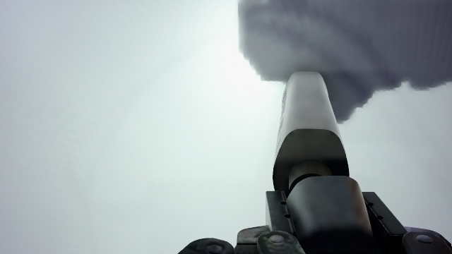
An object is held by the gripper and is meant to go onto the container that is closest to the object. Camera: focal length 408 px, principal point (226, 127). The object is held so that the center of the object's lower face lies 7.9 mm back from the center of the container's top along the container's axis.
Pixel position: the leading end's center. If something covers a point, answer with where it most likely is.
(322, 217)

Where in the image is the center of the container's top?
(311, 193)

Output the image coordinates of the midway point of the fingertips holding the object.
(317, 215)

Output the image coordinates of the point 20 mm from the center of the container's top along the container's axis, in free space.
(314, 223)

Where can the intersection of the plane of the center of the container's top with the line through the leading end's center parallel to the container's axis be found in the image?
(320, 206)

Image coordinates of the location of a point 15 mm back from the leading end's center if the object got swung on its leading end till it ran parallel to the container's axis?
(325, 242)

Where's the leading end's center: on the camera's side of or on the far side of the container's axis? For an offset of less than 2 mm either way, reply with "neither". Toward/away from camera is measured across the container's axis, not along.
Far side

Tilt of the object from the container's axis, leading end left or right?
Left

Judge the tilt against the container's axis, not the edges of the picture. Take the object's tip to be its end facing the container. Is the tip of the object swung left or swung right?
It's swung left.

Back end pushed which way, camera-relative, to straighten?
Toward the camera.

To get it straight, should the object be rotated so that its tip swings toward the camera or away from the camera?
Away from the camera
